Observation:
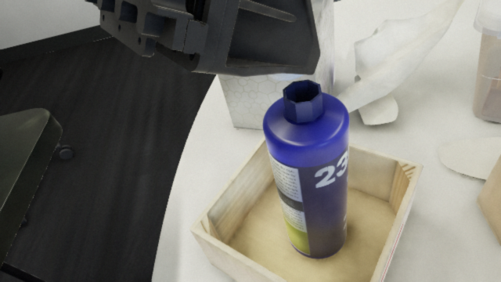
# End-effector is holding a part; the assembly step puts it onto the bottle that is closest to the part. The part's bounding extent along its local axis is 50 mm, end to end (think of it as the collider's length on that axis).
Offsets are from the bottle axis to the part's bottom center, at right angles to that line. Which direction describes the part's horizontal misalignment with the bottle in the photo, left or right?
Left

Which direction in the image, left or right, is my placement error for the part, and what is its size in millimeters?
Left, 4.3 mm

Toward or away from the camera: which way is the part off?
Away from the camera

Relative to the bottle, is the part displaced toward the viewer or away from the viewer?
Away from the viewer

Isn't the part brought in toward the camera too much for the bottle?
No

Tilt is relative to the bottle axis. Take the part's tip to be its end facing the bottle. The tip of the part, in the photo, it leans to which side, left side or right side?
right

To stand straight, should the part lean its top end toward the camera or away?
away

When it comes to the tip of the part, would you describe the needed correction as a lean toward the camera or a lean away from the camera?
Toward

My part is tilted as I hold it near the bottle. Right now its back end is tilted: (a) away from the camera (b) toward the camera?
b
